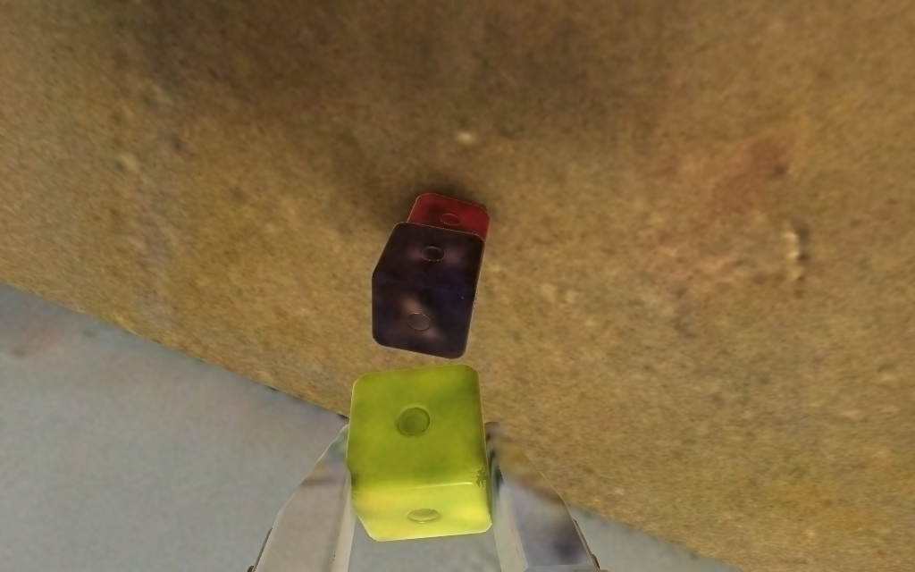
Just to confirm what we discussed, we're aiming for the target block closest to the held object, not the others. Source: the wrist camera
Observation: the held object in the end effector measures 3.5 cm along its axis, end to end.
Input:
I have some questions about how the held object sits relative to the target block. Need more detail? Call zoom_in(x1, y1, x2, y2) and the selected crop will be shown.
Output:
zoom_in(290, 242, 620, 572)
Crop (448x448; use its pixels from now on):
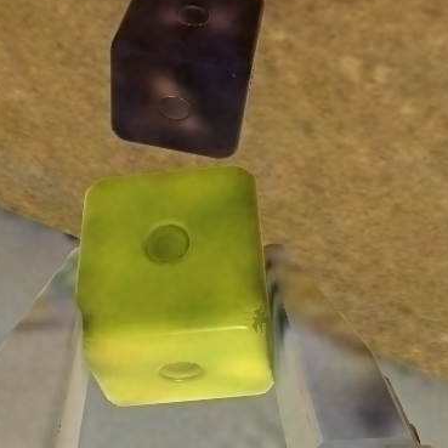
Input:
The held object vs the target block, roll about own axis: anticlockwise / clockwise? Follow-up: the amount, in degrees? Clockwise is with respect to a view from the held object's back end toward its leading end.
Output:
11 degrees anticlockwise
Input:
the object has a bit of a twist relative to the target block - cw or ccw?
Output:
ccw
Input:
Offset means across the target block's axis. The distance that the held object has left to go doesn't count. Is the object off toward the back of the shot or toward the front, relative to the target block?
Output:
Toward the front
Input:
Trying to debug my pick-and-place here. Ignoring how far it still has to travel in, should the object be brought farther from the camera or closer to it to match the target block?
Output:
Farther
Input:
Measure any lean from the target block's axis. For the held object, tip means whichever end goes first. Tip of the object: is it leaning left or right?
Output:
Left.
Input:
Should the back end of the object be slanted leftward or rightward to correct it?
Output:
It should be slanted leftward.
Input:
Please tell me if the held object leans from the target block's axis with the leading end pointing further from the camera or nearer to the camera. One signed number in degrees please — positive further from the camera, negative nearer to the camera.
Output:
-2
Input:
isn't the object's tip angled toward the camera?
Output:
yes
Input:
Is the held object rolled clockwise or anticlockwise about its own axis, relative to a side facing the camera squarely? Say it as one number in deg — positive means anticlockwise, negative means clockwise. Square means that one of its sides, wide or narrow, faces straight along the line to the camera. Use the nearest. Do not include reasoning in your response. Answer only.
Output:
8
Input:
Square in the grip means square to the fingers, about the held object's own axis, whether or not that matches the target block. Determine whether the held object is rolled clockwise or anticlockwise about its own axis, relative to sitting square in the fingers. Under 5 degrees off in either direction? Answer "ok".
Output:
Anticlockwise
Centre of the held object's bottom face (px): [179, 211]
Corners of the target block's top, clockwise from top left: [109, 47], [247, 73], [232, 165], [110, 141]
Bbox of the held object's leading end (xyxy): [85, 158, 261, 257]
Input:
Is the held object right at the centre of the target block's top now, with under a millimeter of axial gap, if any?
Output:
No
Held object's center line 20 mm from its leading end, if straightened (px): [158, 290]
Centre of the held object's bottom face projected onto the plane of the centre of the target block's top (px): [206, 113]
